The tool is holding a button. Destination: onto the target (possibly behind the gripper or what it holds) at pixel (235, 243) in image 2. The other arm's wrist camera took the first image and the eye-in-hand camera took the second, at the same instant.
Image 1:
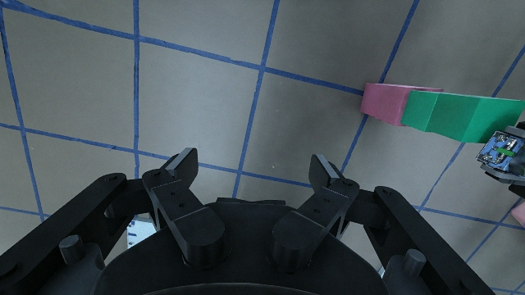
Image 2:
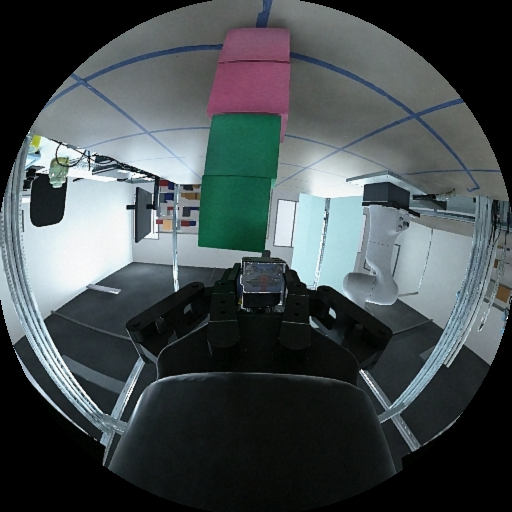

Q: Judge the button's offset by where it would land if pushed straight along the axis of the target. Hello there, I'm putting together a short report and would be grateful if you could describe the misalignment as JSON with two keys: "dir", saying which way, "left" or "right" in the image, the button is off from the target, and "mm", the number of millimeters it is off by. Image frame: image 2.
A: {"dir": "right", "mm": 22.8}
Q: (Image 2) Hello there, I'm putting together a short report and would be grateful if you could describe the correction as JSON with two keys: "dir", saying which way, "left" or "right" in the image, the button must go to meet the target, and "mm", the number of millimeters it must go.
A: {"dir": "left", "mm": 22.8}
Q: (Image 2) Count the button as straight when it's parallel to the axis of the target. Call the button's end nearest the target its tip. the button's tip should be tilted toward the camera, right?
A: yes
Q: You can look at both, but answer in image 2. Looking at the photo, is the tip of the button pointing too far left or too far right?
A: It's pointing too far left.
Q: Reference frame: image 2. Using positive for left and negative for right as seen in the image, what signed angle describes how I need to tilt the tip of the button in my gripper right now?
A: -2.7°
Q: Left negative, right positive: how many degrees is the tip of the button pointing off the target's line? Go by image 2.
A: -2.7°
